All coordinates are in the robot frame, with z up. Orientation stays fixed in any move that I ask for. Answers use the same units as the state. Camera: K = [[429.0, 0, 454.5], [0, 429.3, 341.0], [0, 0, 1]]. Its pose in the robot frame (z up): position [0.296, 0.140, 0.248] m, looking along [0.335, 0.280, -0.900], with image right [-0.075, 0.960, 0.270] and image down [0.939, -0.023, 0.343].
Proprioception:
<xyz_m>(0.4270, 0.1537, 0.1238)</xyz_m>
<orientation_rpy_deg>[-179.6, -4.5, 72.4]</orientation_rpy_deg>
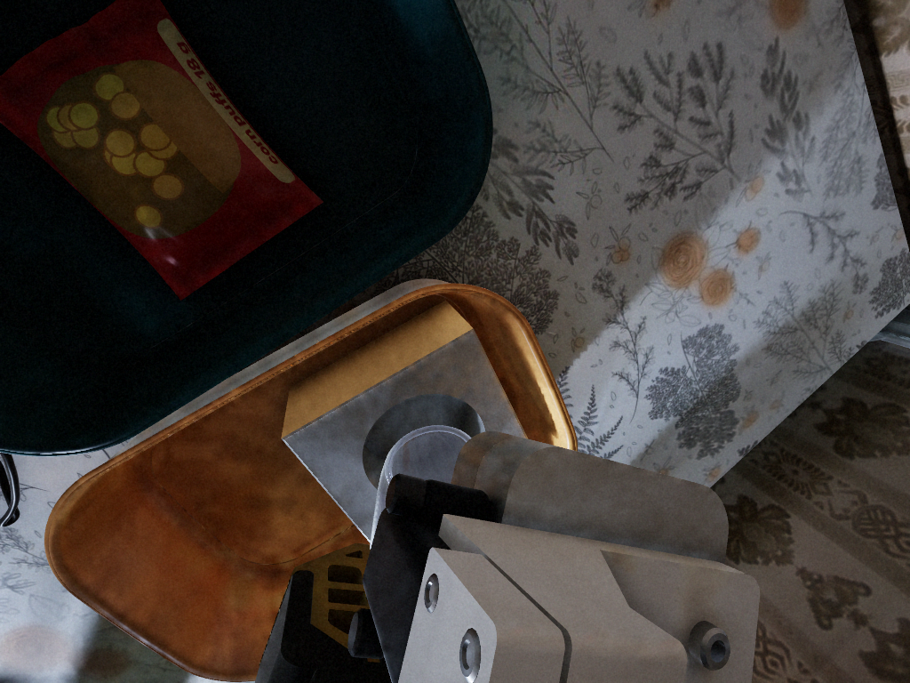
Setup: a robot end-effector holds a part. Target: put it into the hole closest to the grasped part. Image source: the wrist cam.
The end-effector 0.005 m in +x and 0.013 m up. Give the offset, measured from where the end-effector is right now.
(0.0050, 0.0000, 0.0130)
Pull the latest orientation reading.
[-179.6, -4.5, 72.4]
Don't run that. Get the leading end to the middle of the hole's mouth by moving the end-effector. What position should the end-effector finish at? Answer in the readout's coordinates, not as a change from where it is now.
(0.4228, 0.1519, 0.1180)
